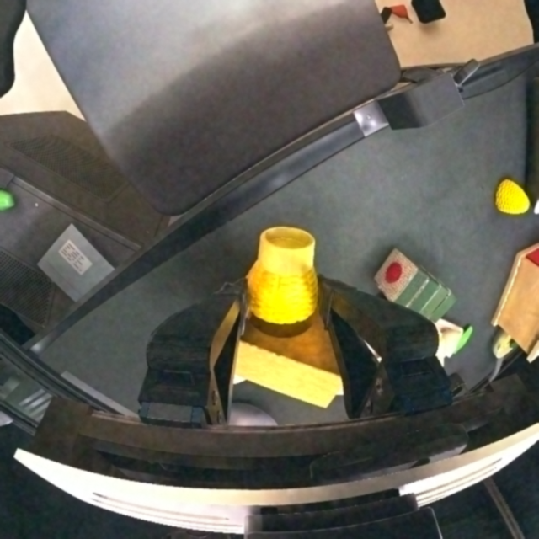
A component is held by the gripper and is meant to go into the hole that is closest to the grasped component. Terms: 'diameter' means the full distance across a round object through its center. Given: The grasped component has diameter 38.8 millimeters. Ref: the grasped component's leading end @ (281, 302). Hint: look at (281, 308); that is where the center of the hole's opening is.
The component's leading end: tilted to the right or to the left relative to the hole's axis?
Right
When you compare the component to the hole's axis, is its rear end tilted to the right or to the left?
Left
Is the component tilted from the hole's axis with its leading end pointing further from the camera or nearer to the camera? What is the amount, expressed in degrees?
Nearer, 11°
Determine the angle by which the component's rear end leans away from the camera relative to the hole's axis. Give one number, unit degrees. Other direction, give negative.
+11
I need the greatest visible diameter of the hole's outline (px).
71 px
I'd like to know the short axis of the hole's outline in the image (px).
55 px
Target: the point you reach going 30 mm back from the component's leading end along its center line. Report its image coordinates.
(286, 253)
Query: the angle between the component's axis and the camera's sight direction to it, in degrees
52°
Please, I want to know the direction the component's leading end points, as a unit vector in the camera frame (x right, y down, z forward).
[-0.06, 0.85, 0.52]
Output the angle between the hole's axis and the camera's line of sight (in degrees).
40°
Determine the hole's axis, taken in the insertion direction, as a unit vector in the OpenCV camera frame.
[-0.07, 0.73, 0.67]
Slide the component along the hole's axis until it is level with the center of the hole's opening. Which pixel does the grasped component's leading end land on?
(280, 308)
